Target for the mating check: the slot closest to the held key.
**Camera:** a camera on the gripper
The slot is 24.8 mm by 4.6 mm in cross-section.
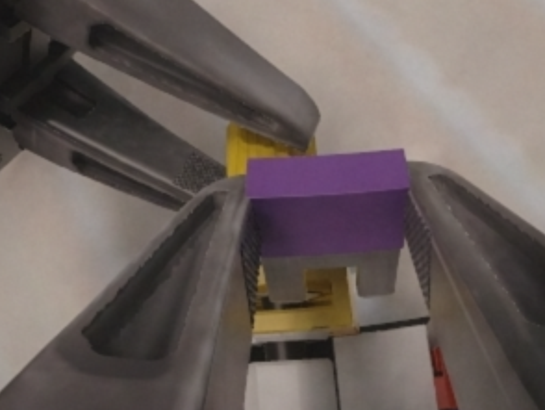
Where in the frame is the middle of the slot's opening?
(270, 299)
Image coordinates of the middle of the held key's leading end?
(331, 297)
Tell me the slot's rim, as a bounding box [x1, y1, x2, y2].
[211, 279, 333, 316]
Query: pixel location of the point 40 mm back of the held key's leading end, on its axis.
(327, 183)
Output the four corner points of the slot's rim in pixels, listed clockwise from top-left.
(211, 287), (329, 279), (333, 308), (212, 316)
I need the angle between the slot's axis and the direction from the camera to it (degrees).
13°
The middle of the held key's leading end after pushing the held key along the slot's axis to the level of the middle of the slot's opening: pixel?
(332, 298)
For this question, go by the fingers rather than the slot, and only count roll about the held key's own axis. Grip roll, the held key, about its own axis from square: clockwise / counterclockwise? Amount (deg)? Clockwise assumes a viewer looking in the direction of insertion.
0°
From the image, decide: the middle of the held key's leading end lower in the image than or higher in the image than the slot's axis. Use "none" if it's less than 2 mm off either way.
none
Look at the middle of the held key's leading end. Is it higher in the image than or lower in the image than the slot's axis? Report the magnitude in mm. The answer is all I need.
0 mm
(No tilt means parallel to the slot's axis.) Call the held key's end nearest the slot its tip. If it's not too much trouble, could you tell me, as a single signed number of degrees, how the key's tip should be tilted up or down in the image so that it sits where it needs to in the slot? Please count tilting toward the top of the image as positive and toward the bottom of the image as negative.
+18°
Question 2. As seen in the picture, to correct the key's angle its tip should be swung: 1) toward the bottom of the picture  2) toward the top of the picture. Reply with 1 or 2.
2
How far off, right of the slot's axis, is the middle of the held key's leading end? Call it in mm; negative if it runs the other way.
13
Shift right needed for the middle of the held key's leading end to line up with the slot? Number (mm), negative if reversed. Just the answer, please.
-13
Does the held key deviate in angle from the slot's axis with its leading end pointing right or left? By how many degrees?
left, 4°
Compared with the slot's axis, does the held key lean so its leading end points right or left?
left
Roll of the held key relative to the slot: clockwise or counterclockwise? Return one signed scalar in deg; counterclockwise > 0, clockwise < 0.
-1
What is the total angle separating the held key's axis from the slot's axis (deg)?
19°
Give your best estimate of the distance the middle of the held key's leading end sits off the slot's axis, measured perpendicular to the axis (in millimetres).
13 mm
